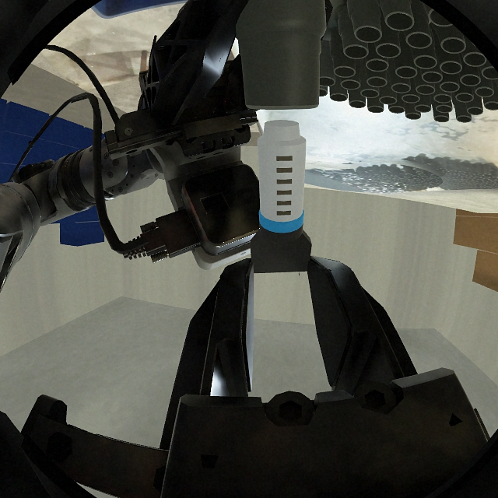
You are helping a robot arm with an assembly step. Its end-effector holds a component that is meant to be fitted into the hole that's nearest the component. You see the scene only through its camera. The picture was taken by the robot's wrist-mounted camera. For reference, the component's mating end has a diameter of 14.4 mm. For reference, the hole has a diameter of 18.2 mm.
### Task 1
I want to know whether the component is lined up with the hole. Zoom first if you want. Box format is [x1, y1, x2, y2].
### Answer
[190, 50, 390, 250]
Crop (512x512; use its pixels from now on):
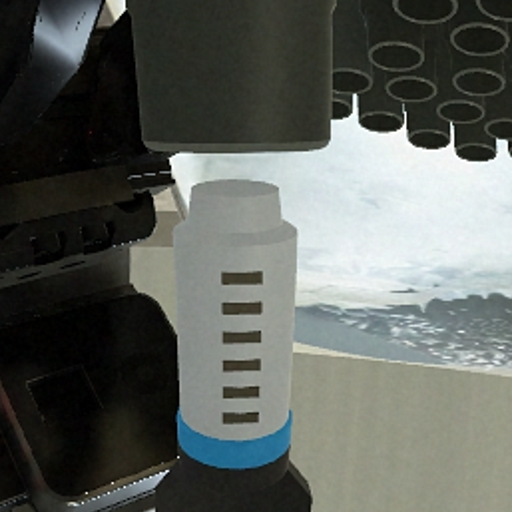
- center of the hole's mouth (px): (236, 143)
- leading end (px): (234, 187)
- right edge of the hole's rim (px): (319, 144)
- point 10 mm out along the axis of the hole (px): (239, 227)
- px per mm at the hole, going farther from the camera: 0.8
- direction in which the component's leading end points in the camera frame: [-0.06, -0.77, -0.64]
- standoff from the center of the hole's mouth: 5.1 mm
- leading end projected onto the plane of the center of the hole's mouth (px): (233, 144)
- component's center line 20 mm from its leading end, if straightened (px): (238, 346)

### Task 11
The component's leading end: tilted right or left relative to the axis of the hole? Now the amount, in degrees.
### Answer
1° right

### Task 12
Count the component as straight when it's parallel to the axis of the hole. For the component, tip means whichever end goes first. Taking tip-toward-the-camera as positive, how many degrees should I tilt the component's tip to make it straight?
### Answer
-3 degrees

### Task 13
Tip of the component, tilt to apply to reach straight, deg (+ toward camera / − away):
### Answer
-3°

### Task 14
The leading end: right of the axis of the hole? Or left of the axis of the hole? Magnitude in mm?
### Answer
0.4 mm left

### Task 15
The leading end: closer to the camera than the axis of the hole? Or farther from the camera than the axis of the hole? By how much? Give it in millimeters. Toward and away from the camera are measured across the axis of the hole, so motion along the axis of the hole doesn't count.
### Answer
Hard to tell from this view: somewhere between 4.0 mm closer and 7.0 mm farther. I'd look again from closer, or from another side.
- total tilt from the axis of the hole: 3°
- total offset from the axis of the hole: 0.7 mm
